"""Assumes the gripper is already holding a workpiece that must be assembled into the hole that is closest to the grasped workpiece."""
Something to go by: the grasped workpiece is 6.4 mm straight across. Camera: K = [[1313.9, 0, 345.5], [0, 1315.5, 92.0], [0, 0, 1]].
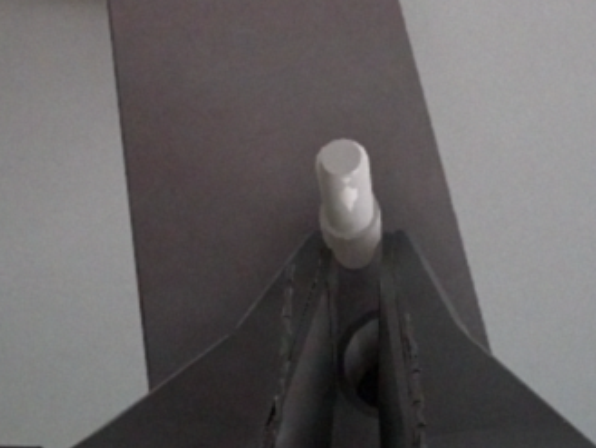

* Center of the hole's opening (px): x=393, y=362
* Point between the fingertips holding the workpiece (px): x=355, y=219
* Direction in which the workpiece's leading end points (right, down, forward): [0.07, 0.52, 0.85]
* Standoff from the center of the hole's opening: 13.0 mm
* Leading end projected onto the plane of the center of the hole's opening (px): x=365, y=298
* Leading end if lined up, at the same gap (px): x=384, y=318
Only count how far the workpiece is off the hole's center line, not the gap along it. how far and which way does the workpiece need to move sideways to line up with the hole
1.8 mm right
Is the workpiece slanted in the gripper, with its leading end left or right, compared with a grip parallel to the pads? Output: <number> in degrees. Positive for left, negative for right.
-2.4
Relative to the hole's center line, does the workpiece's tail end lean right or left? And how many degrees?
Right, 1.5 degrees
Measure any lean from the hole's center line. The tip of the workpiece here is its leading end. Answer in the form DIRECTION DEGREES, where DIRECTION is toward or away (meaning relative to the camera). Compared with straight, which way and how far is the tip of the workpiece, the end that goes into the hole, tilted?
away 1.6
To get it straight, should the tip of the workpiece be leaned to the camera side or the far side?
Lean it 1.6° to the camera side.
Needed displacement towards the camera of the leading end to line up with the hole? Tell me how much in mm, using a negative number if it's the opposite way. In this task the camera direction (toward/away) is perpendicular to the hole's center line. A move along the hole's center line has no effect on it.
8.6
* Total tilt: 2.2 degrees
